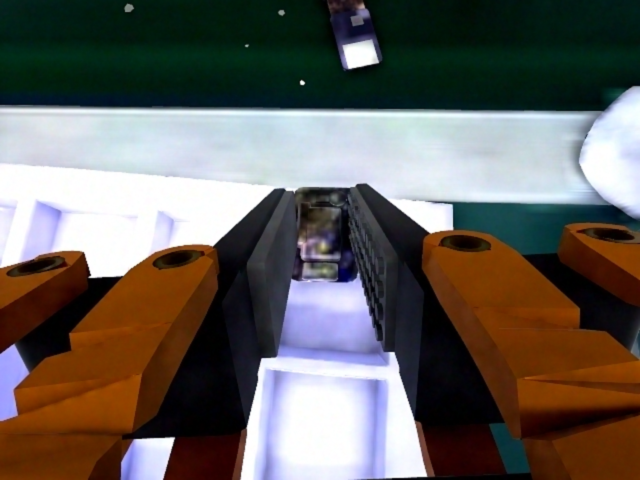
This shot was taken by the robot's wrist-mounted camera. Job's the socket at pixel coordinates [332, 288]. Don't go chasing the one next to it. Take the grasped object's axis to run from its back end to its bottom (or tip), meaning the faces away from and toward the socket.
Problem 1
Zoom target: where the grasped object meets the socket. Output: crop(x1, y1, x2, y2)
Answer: crop(170, 0, 550, 380)
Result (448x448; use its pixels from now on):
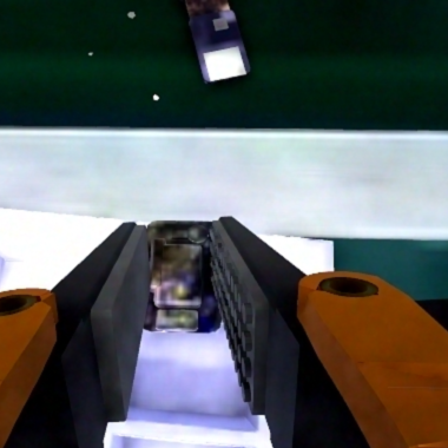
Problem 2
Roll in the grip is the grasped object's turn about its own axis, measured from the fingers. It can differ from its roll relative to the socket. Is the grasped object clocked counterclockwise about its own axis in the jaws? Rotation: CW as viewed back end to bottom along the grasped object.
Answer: No
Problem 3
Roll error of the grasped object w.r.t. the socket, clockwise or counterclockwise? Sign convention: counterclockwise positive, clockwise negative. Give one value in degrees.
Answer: 3.0
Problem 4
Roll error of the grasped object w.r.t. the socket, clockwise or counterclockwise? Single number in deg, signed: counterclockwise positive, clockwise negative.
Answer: 3.0
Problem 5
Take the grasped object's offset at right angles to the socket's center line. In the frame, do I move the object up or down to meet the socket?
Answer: down
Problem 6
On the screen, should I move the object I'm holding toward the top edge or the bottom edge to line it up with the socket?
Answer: bottom
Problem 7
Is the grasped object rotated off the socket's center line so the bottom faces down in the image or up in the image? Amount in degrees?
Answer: Down, 8.8°
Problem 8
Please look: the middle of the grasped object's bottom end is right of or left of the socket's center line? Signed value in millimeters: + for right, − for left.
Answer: -3
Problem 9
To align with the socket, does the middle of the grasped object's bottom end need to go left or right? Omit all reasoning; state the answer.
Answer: Right
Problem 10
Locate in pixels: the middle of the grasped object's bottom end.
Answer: [181, 274]
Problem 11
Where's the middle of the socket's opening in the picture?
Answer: [191, 339]
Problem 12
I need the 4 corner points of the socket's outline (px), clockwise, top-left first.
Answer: [131, 256], [264, 265], [258, 432], [113, 418]
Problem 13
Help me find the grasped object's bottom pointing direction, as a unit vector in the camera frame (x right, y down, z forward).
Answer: [0.03, 0.33, 0.94]
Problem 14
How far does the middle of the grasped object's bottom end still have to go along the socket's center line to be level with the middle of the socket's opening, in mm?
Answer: Unclear from nearly end-on: about 0 to 7 mm. A side view would help.
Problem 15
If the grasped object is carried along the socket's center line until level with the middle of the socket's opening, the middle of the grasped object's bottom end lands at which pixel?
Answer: [182, 277]
